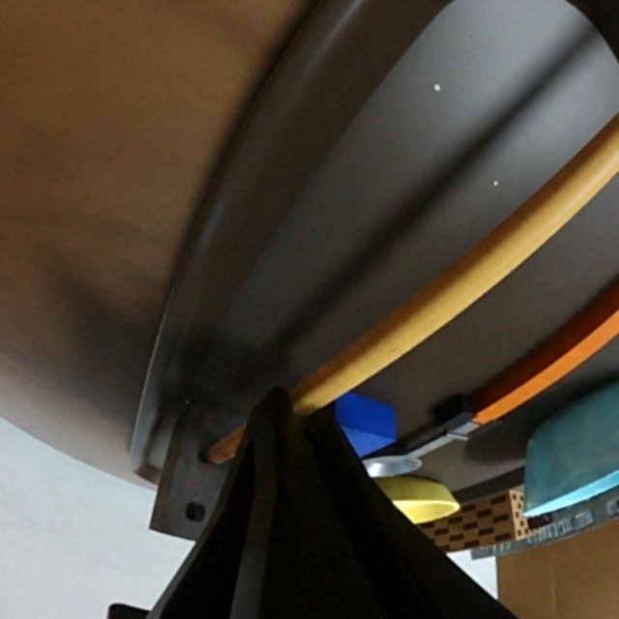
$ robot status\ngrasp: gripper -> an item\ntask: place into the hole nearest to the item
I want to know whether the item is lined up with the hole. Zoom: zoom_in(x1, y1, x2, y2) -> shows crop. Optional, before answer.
zoom_in(160, 400, 260, 500)
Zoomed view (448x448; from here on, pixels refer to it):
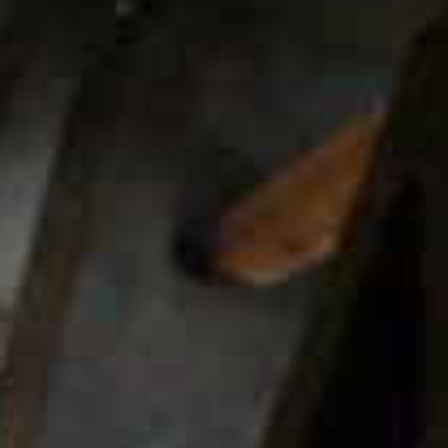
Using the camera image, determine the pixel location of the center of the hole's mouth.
[211, 244]
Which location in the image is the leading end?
[247, 248]
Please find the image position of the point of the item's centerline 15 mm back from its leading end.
[303, 214]
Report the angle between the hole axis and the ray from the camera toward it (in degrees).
21°
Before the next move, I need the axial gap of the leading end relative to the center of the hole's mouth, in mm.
0.7 mm
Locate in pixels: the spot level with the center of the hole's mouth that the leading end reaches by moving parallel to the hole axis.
[245, 249]
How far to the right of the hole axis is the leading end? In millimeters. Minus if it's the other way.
3.4
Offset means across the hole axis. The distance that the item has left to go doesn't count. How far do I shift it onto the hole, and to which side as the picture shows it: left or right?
3.4 mm to the left
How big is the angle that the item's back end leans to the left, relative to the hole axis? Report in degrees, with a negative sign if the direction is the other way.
0
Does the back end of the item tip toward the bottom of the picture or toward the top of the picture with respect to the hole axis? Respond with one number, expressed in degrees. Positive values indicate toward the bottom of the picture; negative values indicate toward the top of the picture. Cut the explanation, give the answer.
-1
